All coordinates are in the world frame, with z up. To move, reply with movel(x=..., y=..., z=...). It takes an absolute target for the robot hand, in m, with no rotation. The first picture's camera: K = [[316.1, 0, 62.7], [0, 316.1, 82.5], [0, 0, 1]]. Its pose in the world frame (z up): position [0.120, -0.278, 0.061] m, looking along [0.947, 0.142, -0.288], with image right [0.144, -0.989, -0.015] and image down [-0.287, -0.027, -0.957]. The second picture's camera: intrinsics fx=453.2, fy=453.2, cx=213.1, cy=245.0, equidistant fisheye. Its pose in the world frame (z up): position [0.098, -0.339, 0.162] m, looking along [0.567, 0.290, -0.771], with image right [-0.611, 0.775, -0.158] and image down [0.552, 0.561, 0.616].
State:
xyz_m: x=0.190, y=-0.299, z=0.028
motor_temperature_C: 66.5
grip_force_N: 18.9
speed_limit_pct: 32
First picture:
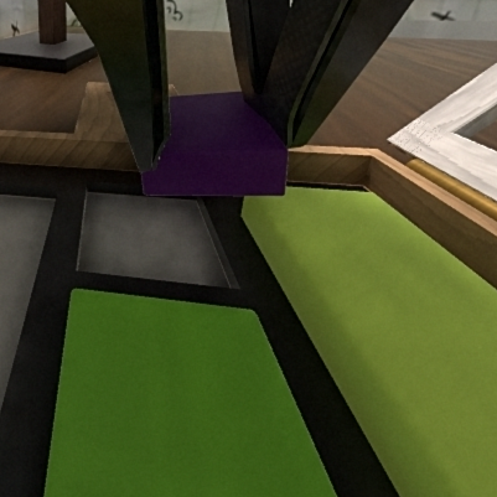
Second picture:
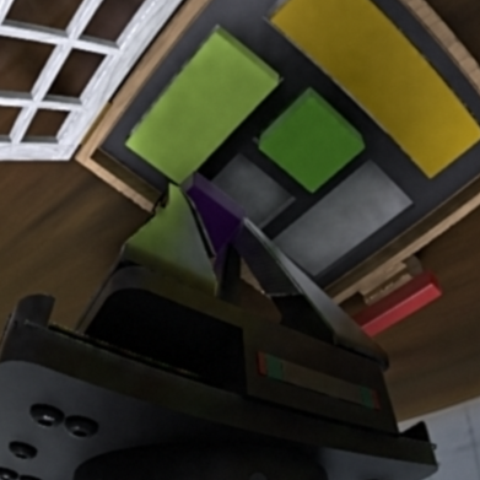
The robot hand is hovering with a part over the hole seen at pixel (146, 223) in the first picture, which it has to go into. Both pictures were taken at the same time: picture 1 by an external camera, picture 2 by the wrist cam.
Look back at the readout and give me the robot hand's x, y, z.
x=0.190, y=-0.299, z=0.028
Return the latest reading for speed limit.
32%
